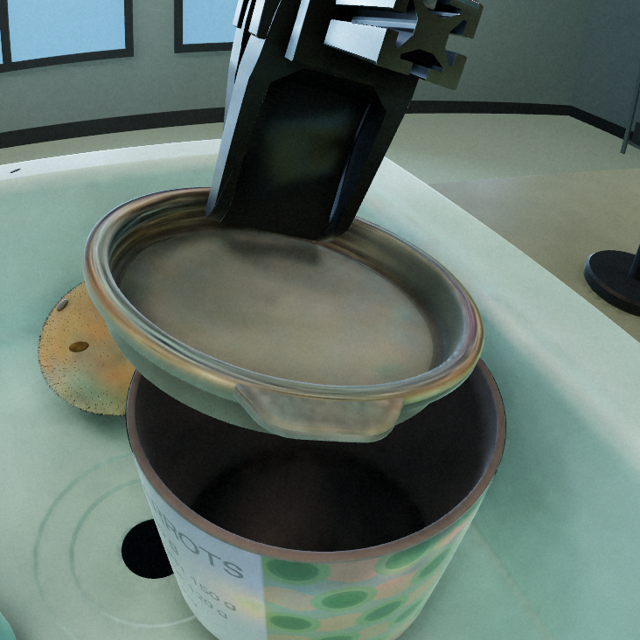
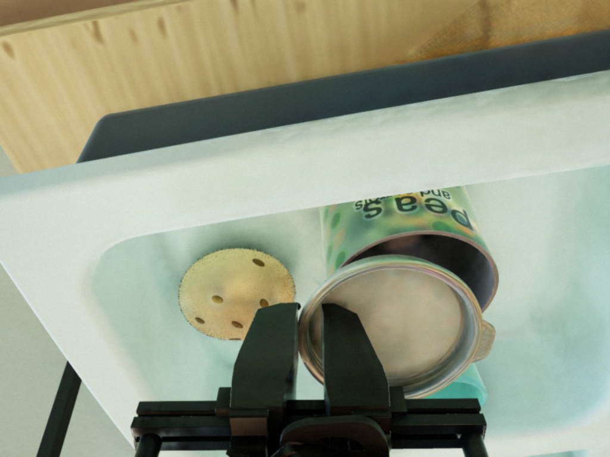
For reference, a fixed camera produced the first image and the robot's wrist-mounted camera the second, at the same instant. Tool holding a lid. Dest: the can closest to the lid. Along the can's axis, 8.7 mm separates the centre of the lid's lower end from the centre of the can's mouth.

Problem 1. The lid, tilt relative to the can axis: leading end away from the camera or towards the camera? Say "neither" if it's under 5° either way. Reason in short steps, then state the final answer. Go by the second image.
If it were straight, the lid would be seen about 52° from end-on
It's seen about 40° from end-on
Its back end leans 52 - 40 = 12° towards the camera, so its leading end points away from the camera
Final answer: Away
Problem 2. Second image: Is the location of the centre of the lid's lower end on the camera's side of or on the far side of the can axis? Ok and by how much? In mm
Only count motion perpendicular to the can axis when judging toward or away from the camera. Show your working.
The second image: leading end at (386, 321), can at (412, 294)
The first image: leading end at (280, 310), can at (318, 388)
Let g be the gap along the axis, d the offset away from the second image's camera, and s the offset to the right in the second image
s ≈ -11.3 mm
In the second image it looks 7.8 mm out along the axis: 0.76 g + 0.65 d + 0.02 s = 7.8
In the first image it looks 12.4 mm out along the axis: 0.71 g - 0.34 d - 0.61 s = 12.4
Solving: g = 8.8 mm, d = 2.1 mm
Final answer: 2.1 mm to the far side
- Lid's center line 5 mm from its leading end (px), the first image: (286, 285)
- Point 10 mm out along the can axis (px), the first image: (321, 341)
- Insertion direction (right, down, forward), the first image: [-0.06, 0.87, 0.50]
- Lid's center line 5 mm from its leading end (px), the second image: (388, 330)
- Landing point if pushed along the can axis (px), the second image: (383, 303)
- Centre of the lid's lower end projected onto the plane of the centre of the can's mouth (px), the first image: (279, 350)
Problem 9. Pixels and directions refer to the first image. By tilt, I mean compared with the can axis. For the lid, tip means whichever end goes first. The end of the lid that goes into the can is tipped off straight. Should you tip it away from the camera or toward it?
away
